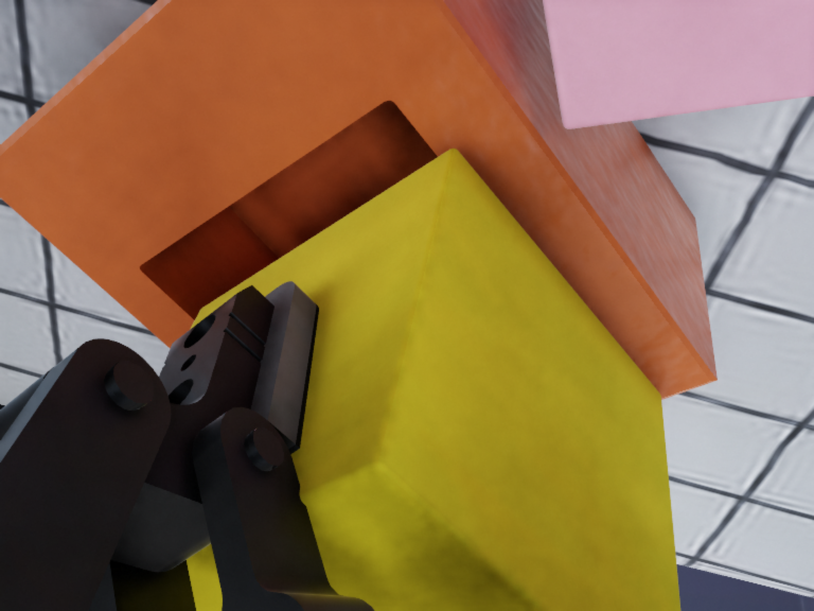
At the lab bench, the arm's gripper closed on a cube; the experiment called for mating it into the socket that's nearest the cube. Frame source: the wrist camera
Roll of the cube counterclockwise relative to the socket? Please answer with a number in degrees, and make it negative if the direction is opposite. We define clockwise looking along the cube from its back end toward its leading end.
1.4
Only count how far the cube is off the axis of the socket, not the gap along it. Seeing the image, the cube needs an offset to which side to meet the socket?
The left
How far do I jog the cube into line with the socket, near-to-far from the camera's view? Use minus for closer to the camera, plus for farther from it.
-3.7 mm
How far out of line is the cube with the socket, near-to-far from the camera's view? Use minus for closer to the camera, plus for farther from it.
+3.7 mm
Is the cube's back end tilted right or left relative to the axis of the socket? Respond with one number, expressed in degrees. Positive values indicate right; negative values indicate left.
0.7
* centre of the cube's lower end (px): (426, 350)
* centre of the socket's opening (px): (367, 316)
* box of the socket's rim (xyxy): [137, 97, 606, 466]
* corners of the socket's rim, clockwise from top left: (137, 267), (390, 97), (606, 367), (352, 466)
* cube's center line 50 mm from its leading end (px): (381, 553)
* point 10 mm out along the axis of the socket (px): (357, 348)
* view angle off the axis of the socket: 42.8°
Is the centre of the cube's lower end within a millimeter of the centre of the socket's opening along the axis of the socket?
yes
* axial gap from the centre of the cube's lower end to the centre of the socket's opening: 1.0 mm
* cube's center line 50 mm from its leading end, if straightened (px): (377, 553)
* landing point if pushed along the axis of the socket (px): (427, 347)
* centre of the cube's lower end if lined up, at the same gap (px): (366, 319)
